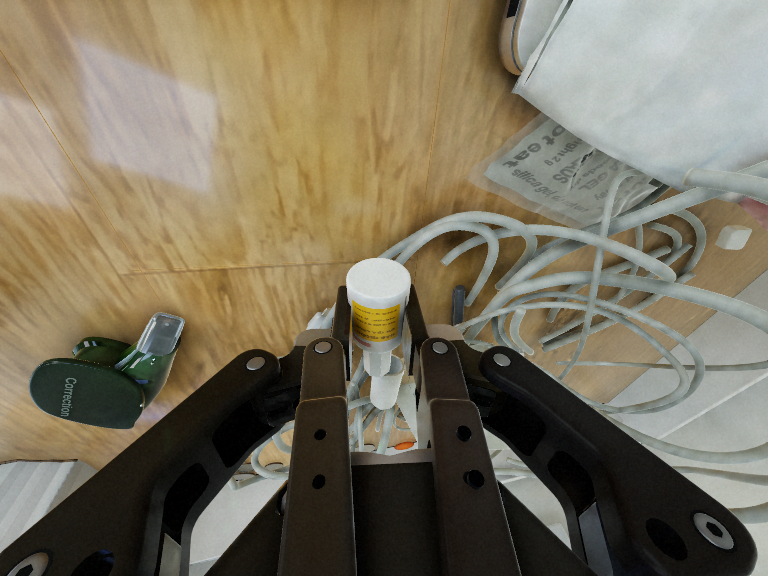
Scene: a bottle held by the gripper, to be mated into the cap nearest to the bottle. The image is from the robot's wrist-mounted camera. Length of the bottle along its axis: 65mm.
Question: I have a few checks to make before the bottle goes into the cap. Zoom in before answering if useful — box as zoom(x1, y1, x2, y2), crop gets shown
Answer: zoom(290, 250, 440, 400)
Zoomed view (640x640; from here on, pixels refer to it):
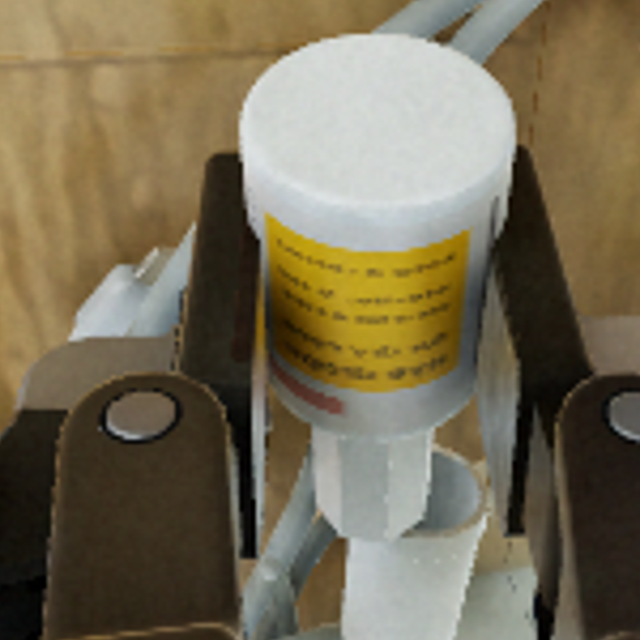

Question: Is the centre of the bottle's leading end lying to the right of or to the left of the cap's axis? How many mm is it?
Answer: Left, 6.4 mm

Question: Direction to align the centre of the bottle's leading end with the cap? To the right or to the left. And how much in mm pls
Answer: Right, 6.4 mm

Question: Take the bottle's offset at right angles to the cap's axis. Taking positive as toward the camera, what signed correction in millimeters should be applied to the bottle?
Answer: -10.7 mm

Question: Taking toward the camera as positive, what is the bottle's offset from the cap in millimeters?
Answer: 10.7 mm

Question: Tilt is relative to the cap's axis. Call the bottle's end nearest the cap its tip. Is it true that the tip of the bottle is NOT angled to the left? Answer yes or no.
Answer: yes

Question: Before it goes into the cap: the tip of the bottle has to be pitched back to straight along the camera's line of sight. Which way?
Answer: Toward the lens

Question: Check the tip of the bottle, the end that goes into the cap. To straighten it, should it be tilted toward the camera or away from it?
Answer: Toward the camera

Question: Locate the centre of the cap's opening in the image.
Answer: [421, 487]

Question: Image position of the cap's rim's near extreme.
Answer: [415, 530]

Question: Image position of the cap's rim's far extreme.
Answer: [426, 448]

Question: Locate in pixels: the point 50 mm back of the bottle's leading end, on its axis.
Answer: [377, 222]

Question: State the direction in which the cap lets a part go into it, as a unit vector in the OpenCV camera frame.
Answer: [-0.12, 0.88, 0.46]

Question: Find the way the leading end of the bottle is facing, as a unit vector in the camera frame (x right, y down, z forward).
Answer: [-0.02, 0.73, 0.68]

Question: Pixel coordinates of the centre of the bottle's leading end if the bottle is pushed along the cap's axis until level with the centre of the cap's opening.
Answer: [366, 535]

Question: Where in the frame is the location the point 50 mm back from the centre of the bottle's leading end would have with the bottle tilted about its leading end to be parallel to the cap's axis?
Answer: [422, 149]
